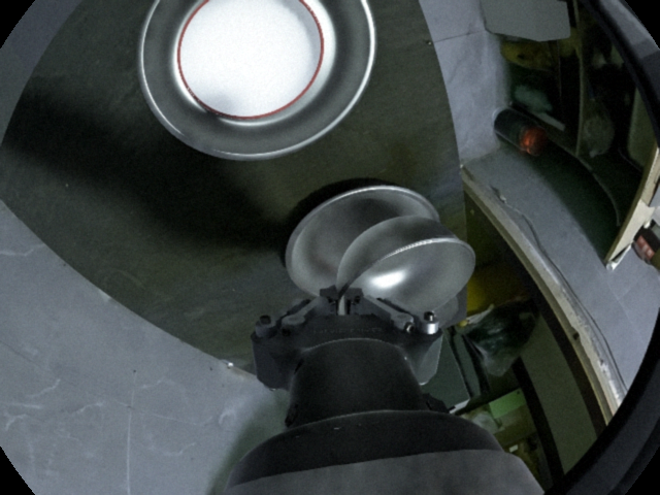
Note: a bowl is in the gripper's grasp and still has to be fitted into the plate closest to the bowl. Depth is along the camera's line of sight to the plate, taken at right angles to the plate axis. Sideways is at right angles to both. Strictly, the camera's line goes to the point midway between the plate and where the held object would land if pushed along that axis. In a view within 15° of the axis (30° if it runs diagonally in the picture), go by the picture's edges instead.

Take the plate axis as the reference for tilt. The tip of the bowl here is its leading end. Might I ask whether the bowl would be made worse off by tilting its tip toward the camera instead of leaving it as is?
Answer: Yes
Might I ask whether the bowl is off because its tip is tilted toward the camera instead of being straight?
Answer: Yes
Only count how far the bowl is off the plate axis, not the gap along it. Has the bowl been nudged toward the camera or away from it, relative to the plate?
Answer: Toward it
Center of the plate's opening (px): [367, 256]
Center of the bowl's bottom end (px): [389, 248]
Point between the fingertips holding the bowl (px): [338, 286]
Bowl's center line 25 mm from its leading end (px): [399, 269]
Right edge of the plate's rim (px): [437, 228]
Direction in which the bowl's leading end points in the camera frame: [-0.19, -0.72, 0.66]
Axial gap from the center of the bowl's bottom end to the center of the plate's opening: 14.8 mm
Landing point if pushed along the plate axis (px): [385, 237]
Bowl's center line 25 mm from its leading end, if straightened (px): [398, 268]
